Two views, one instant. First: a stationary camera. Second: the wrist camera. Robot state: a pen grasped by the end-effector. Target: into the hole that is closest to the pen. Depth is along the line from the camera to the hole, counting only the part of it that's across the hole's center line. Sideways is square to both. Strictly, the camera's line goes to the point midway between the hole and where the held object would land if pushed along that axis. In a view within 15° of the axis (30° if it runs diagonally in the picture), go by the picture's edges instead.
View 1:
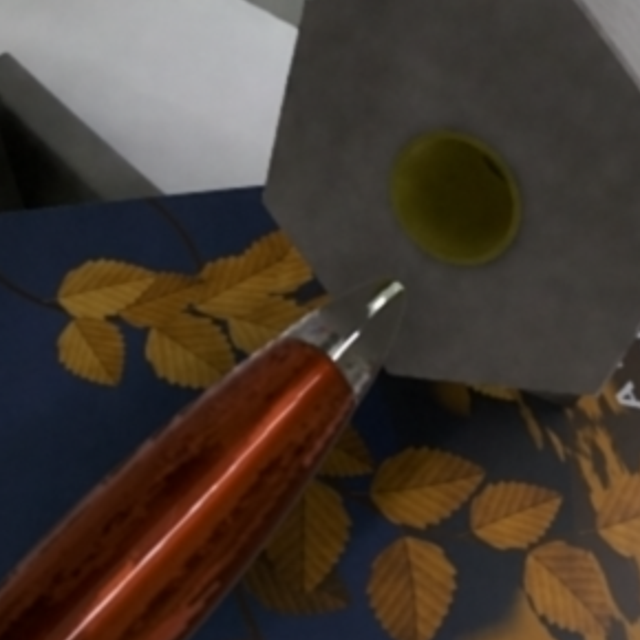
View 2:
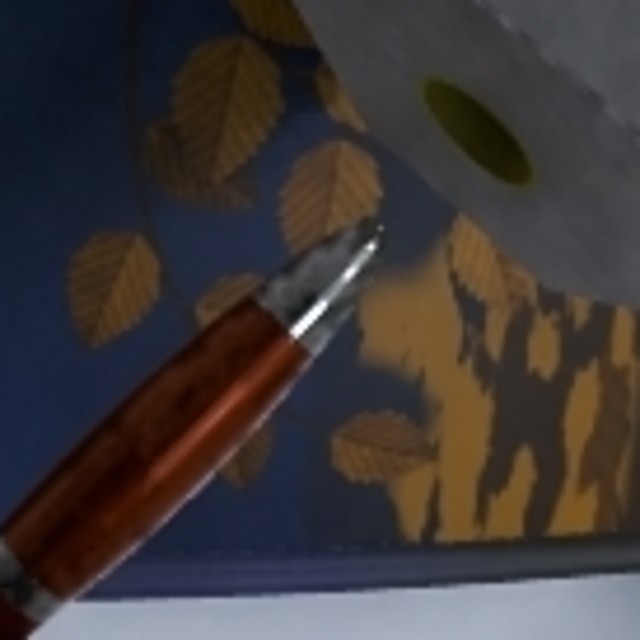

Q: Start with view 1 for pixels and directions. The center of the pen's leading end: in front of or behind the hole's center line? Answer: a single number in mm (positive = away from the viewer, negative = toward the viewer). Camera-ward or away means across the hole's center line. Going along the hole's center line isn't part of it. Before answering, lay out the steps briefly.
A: View 1: leading end at (392, 290), hole at (452, 200)
View 2: leading end at (380, 227), hole at (476, 133)
Let g be the gap along the axis, d the offset away from view 1's camera, and s the offset downward in view 1
s ≈ 3.2 mm
In view 1 it looks 11.1 mm out along the axis: 0.55 g + 0.84 d - 0.03 s = 11.1
In view 2 it looks 14.7 mm out along the axis: 0.94 g + 0.24 d + 0.23 s = 14.7
Solving: g = 13.8 mm, d = 4.3 mm
Final answer: 4.3
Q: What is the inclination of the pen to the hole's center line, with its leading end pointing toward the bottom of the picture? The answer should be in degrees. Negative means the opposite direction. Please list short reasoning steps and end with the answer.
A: Leading end at (392, 290)
30 mm back along its center line: (208, 488)
If it were straight, that would be at (205, 458)
The difference has a component of 27.0 px toward the bottom of the picture
At about 12.47 px/mm, that's 27.0 / 12.47 = 2.2 mm
Its tail end leans asin(2.2 / 30) = 4° that way, so its leading end points toward the top of the picture
Final answer: -4
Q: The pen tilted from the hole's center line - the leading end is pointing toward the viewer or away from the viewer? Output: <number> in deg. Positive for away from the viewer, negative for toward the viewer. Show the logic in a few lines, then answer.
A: Leading end at (392, 290)
30 mm back along its center line: (208, 488)
If it were straight, that would be at (205, 458)
The difference has a component of 20.3 px away from the viewer
At about 5.53 px/mm, that's 20.3 / 5.53 = 3.7 mm
Its tail end leans asin(3.7 / 30) = 7° that way, so its leading end points toward the viewer
Final answer: -7
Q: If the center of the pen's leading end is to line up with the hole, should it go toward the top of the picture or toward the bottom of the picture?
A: up
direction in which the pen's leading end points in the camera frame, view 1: [0.47, -0.47, 0.74]
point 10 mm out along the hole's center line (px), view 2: (416, 199)
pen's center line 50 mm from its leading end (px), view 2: (55, 541)
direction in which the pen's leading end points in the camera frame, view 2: [0.70, -0.70, -0.14]
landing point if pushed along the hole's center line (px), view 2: (460, 140)
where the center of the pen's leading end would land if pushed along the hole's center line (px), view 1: (447, 240)
